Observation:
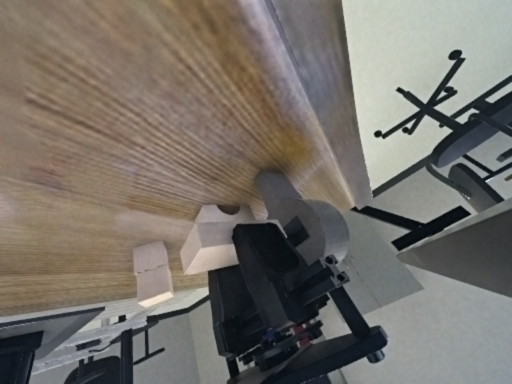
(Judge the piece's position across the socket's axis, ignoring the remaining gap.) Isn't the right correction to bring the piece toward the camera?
No
